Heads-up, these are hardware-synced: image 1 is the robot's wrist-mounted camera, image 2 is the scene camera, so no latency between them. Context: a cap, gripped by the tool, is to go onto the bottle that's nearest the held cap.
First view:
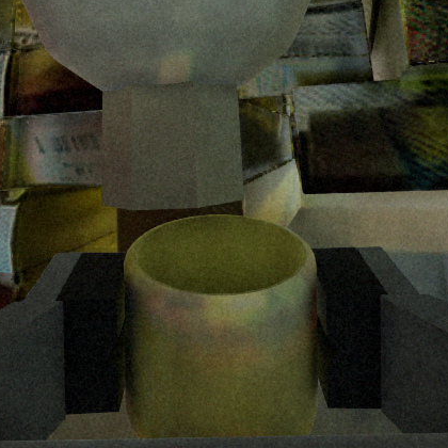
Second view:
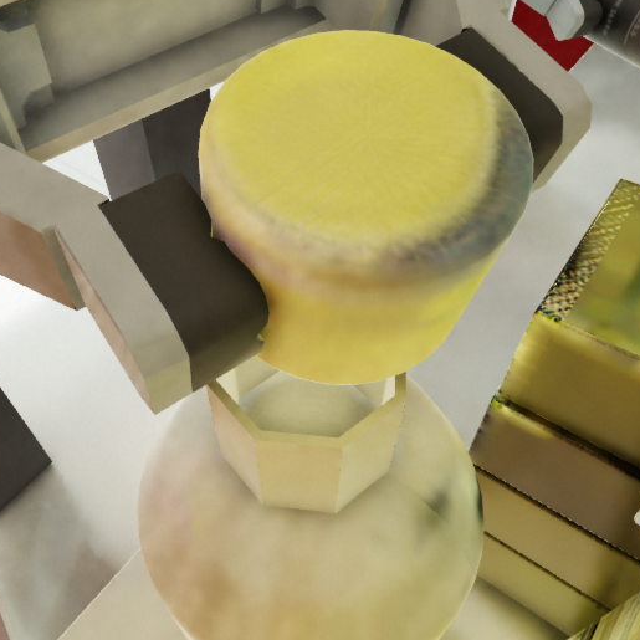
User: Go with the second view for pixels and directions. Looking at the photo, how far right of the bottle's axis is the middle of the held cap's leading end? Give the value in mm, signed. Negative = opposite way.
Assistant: 3
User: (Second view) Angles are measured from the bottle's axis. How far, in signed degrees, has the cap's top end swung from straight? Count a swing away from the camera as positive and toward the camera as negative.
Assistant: -10.0°
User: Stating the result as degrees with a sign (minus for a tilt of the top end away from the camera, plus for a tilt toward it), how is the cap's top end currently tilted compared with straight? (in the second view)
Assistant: +10.0°
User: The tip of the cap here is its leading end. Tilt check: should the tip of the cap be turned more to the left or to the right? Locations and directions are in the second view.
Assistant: right
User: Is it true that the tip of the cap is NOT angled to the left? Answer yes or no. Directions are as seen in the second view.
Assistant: no
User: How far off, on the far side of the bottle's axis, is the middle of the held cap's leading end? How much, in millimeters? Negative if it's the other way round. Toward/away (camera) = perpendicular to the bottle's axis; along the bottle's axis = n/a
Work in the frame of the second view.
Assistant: 8
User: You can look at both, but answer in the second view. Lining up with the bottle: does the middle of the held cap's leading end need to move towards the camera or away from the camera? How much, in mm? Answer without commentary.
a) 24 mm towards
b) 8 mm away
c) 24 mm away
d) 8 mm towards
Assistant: d
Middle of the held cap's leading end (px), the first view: [219, 247]
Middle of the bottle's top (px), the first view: [176, 198]
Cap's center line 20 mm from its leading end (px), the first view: [220, 361]
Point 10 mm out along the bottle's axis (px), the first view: [178, 254]
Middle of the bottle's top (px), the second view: [306, 356]
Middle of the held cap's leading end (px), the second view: [333, 271]
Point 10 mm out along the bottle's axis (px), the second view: [307, 310]
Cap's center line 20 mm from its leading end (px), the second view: [359, 170]
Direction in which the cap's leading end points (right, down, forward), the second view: [0.00, 0.47, 0.89]
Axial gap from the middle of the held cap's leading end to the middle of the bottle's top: 8 mm
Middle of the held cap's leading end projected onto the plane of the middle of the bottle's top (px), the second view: [331, 309]
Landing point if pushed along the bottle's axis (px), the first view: [216, 199]
